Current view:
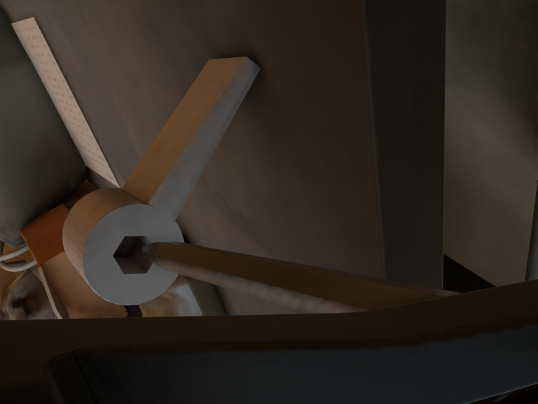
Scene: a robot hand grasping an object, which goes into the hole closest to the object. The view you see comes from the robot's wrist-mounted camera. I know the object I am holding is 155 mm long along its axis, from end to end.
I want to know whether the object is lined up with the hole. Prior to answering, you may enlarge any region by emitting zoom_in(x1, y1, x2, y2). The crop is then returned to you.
zoom_in(70, 170, 200, 300)
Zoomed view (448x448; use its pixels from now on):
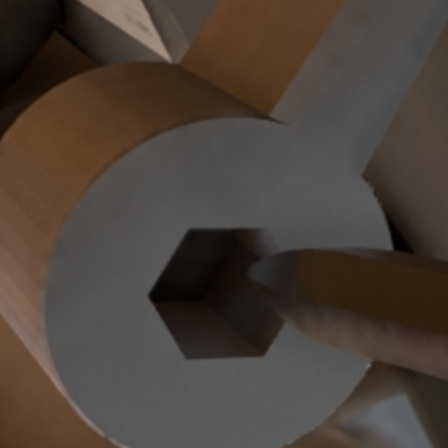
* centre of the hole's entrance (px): (227, 293)
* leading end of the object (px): (255, 273)
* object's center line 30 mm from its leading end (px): (398, 307)
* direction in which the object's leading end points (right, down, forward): [-0.53, -0.01, 0.84]
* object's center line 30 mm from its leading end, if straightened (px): (381, 374)
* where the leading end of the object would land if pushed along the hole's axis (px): (213, 240)

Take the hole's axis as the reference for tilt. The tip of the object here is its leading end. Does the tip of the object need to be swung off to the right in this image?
Yes.

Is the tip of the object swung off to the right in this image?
No.

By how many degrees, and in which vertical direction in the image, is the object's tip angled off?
9° down

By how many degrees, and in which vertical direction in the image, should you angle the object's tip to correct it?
9° up

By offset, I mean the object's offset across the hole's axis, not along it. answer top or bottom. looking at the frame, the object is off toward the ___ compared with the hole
top
